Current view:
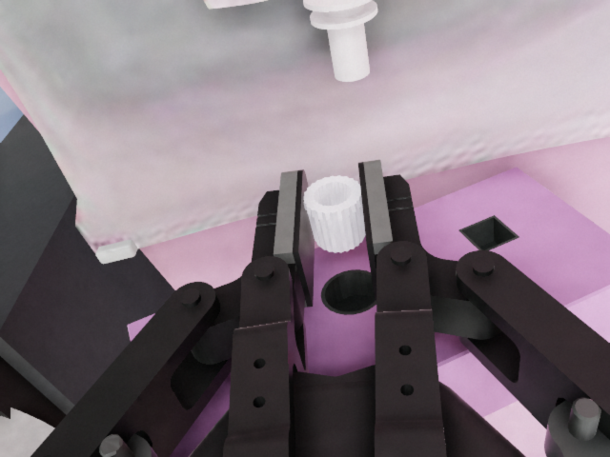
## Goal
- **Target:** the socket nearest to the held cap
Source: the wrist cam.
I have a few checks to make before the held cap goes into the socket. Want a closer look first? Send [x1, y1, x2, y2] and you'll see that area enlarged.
[280, 130, 470, 320]
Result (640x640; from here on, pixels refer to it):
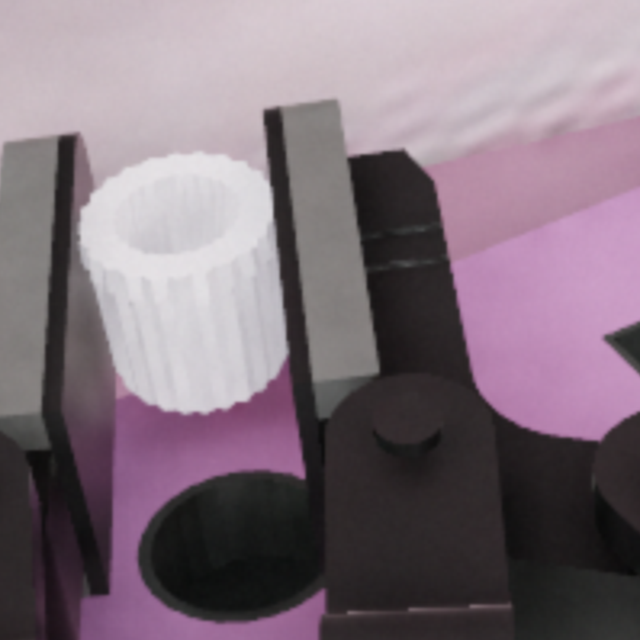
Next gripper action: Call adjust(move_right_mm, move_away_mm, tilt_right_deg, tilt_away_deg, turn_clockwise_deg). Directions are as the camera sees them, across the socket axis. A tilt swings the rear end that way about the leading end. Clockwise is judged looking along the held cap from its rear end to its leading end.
adjust(-0.1, -7.9, -1, 3, 0)
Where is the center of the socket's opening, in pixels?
(242, 543)
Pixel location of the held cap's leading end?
(204, 361)
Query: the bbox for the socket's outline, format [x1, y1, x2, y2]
[150, 479, 335, 612]
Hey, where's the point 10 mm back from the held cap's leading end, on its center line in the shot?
(188, 277)
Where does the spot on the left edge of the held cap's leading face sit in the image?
(119, 378)
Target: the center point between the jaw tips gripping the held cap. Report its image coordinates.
(188, 248)
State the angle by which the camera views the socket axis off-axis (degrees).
46°
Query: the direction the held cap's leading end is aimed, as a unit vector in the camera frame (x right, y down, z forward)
[0.18, 0.74, 0.65]
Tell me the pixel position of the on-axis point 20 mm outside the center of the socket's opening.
(207, 379)
